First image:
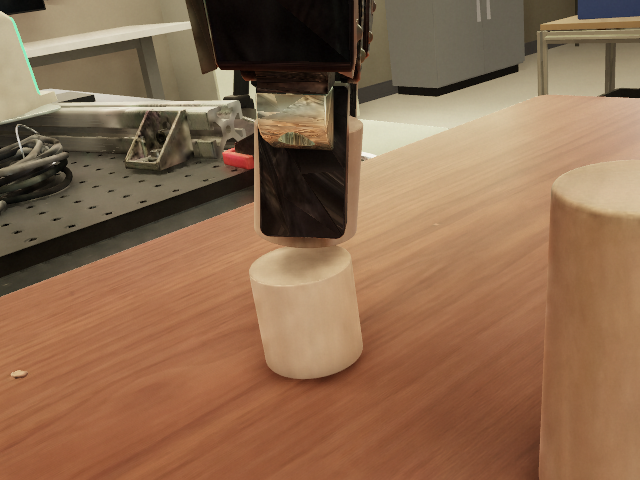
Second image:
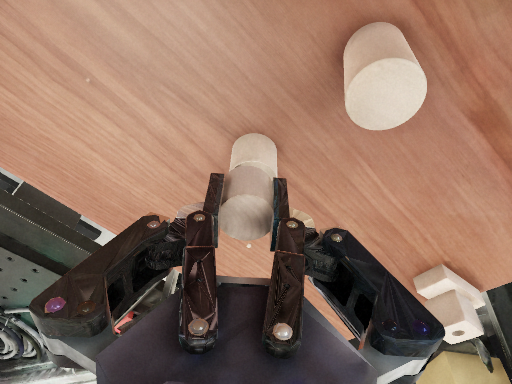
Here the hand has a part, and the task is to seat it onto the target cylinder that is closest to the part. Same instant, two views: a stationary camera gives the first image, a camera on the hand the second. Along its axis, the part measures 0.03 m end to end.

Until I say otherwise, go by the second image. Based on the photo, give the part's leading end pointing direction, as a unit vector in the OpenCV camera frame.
[0.01, -0.53, 0.85]

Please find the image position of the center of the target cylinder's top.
(252, 181)

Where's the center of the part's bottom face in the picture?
(247, 187)

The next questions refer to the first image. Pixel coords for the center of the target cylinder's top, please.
(299, 262)

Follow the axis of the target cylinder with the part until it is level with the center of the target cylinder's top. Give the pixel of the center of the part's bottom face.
(310, 257)

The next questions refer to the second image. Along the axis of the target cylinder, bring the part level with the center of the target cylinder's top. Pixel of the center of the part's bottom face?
(248, 177)

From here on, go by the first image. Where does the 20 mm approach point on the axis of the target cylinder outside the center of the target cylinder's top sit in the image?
(289, 194)

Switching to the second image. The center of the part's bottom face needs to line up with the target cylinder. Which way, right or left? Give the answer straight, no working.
Right

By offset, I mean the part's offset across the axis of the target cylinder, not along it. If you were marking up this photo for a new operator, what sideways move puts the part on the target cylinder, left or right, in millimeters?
Right, 2.9 mm

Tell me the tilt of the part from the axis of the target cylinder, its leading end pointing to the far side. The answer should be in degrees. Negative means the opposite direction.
9.5

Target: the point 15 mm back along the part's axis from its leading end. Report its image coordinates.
(246, 202)

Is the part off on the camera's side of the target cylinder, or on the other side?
the camera's side

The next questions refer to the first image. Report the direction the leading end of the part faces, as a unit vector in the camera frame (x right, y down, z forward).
[-0.03, 0.92, 0.39]

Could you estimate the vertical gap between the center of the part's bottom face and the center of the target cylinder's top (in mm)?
9.0

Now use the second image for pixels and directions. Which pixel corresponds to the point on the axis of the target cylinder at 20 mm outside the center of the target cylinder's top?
(251, 204)

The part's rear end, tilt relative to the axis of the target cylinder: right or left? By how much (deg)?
0.6° right

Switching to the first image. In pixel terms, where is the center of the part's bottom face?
(305, 227)

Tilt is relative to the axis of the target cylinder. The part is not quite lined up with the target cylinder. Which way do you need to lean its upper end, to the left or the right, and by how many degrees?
To the left, 9.3°

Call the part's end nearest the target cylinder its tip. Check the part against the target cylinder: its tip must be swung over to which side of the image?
Right
